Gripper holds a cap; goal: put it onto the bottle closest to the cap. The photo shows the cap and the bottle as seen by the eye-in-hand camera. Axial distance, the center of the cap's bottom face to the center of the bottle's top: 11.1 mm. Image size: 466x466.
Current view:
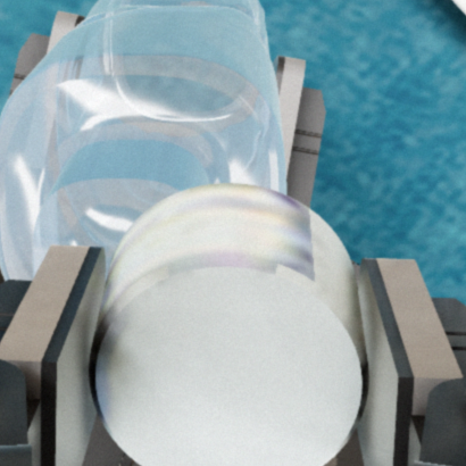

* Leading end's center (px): [231, 297]
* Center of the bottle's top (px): [120, 267]
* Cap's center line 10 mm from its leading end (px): [230, 343]
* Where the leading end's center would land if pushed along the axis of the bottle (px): [232, 266]
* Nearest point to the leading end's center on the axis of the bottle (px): [111, 298]

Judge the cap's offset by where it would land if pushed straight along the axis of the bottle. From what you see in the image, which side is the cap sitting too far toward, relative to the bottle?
The right

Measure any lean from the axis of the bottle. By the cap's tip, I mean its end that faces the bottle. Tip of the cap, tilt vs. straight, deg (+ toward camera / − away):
11°

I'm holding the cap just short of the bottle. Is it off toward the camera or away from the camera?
It's off toward the camera.

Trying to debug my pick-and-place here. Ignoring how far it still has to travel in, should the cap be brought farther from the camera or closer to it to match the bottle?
Farther
